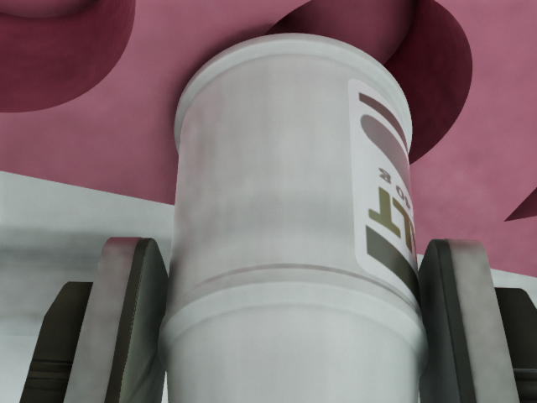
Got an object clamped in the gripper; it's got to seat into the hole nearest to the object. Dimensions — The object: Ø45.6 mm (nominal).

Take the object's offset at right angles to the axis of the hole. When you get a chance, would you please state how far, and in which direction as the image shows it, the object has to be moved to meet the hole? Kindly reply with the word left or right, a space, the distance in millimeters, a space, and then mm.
right 14 mm

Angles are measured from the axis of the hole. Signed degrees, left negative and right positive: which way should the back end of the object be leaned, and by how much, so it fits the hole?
+10°

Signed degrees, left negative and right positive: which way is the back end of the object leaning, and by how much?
-10°

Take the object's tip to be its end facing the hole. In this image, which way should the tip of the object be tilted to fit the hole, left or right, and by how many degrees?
Left, 10 degrees
